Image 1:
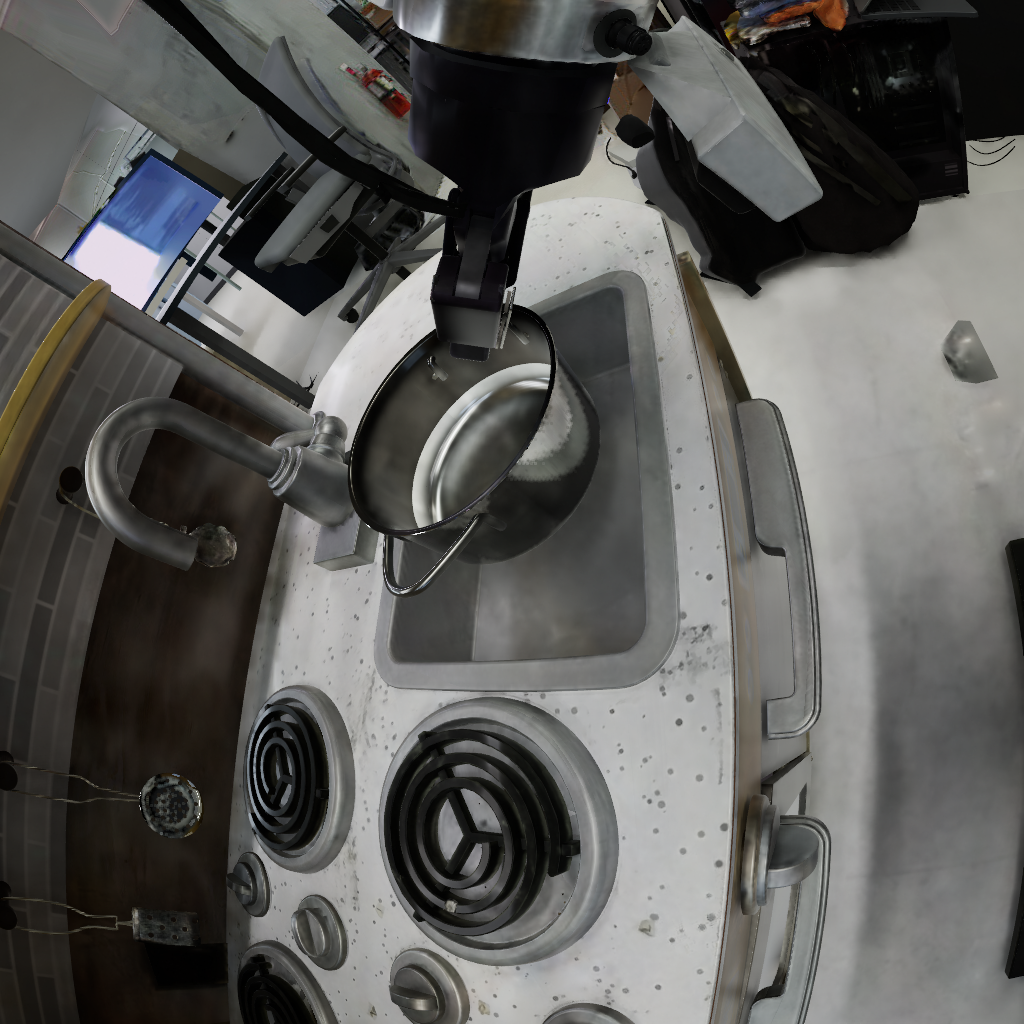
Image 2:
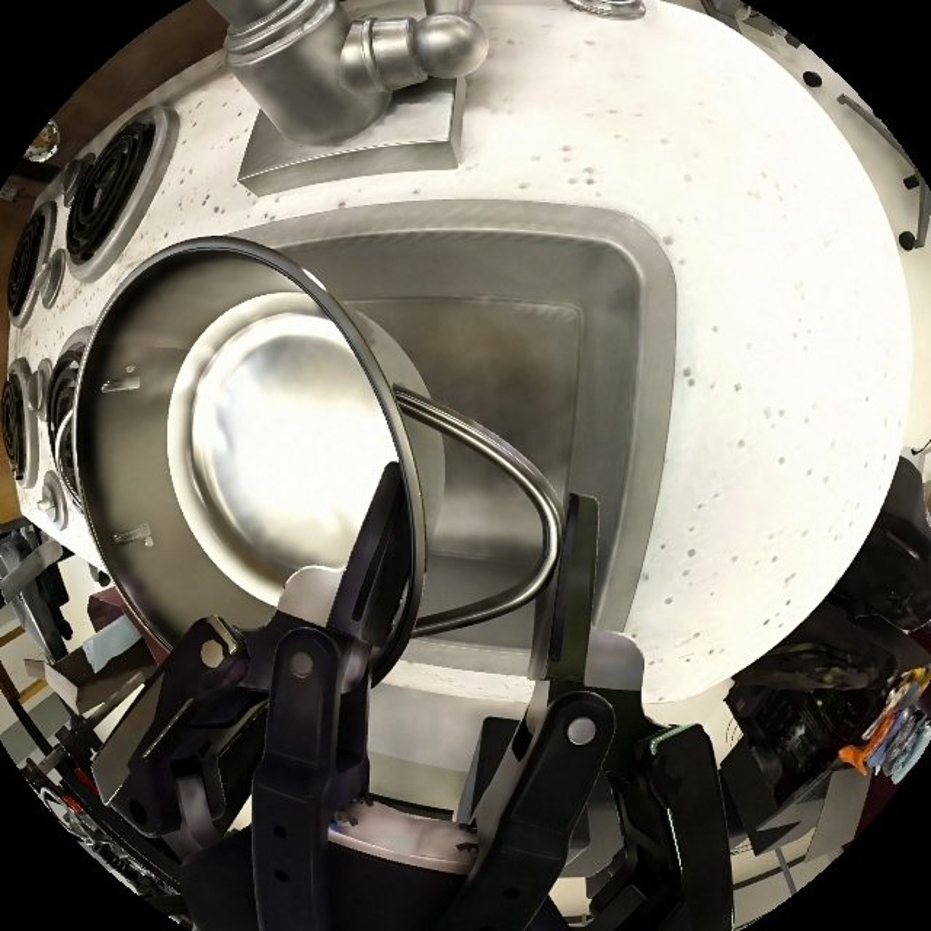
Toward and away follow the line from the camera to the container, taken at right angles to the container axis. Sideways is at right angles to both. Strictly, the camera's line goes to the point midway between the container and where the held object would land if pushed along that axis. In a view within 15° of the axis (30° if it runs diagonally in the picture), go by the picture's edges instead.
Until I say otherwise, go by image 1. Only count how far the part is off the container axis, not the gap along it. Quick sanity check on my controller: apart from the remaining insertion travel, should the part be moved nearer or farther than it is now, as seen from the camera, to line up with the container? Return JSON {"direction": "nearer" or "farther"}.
{"direction": "farther"}

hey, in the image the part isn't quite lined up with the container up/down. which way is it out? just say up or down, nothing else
down
